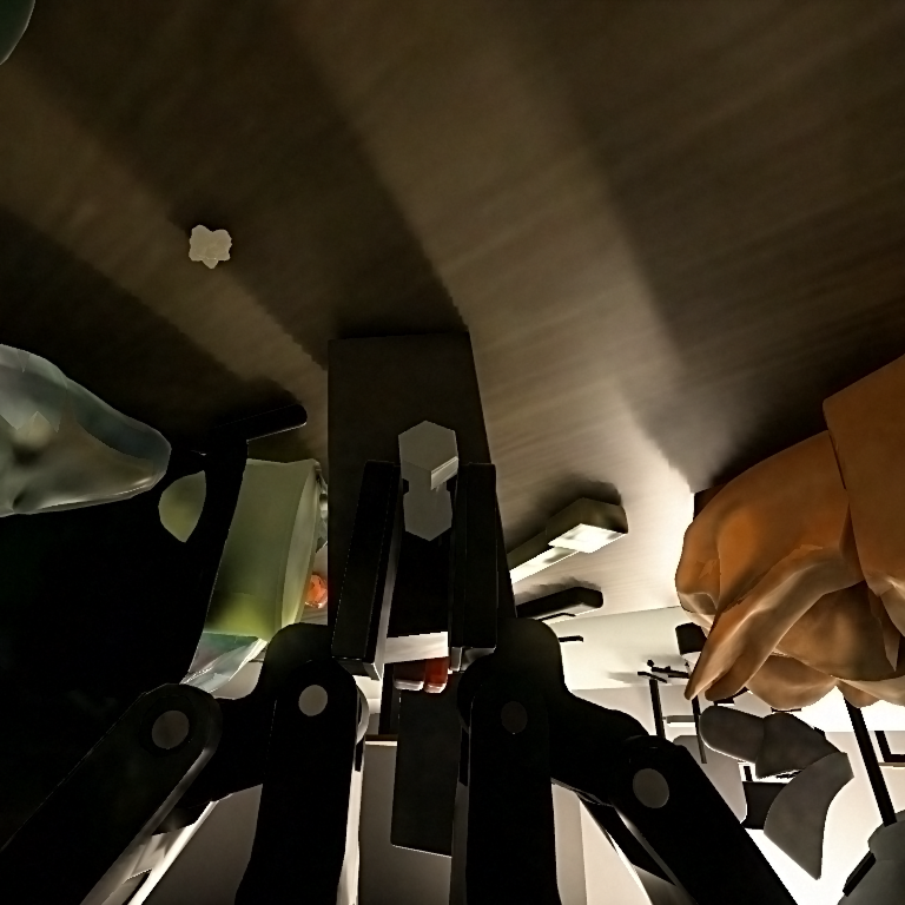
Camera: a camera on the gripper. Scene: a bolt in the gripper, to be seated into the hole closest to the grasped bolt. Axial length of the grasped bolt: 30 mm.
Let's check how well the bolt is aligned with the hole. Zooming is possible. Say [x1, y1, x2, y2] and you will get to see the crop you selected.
[310, 420, 500, 610]
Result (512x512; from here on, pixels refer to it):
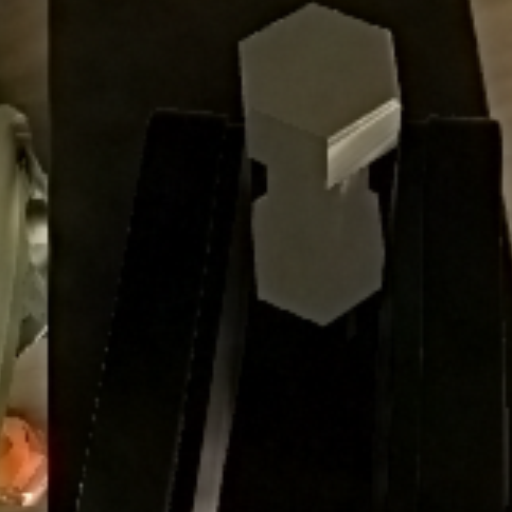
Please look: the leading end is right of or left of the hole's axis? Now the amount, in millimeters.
right, 3 mm
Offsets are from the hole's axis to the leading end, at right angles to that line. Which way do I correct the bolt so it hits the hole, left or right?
left
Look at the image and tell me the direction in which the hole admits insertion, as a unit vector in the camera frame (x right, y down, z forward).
[-0.04, 0.50, 0.87]
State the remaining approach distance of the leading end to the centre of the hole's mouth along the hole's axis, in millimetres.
1 mm
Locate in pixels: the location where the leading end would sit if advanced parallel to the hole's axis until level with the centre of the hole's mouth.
(317, 268)
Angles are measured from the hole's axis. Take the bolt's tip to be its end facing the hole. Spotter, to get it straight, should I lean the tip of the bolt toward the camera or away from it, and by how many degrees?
Away from the camera, 2°
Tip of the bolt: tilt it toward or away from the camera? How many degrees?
Away, 2°
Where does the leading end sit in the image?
(317, 263)
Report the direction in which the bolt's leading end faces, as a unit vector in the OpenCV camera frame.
[-0.04, 0.54, 0.84]
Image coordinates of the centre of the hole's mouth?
(286, 304)
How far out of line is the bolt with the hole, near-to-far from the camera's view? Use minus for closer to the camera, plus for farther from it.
+3 mm
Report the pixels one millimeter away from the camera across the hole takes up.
11.3
